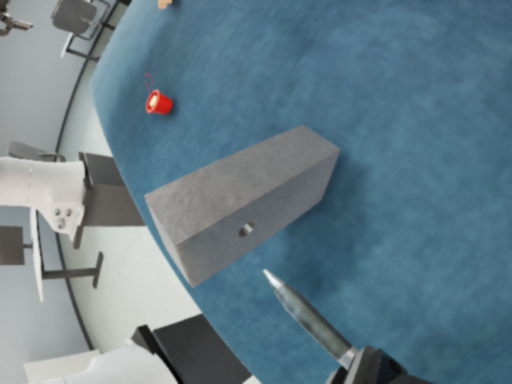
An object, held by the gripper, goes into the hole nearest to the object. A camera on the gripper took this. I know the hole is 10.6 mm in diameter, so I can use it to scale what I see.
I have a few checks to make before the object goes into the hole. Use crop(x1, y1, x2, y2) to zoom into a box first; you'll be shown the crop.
crop(190, 180, 330, 320)
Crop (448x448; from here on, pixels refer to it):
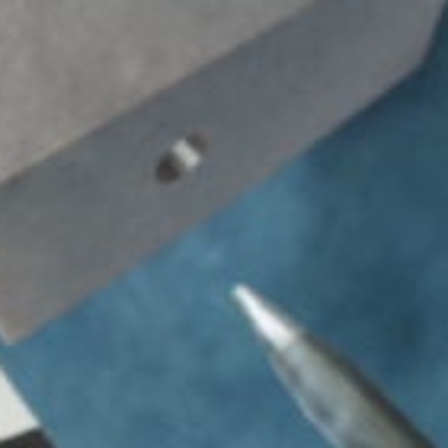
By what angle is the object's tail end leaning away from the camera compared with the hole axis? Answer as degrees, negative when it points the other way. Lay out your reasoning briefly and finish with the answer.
If it were straight, the object would be seen about 75° from end-on
It's seen about 70° from end-on
Its tail end leans 75 - 70 = 5° nearer to the camera, so its leading end points further from the camera
So: -5
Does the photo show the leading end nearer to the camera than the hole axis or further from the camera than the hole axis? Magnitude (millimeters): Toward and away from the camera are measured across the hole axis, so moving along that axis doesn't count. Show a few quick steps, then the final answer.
Leading end at (237, 290), hole at (181, 159)
Gap along the axis ≈ 21.1 mm
Pushed straight in, it lands at (152, 197)
Its miss has a component of 8.9 px further from the camera
Scale that way ≈ 2.6 px/mm
Offset = 8.9 / 2.6 = 3.4 mm
So: 3.4 mm further
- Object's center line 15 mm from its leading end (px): (303, 360)
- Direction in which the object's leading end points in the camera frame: [-0.61, -0.54, 0.57]
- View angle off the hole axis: 65°
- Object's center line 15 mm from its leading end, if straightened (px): (305, 362)
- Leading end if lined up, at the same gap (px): (270, 252)
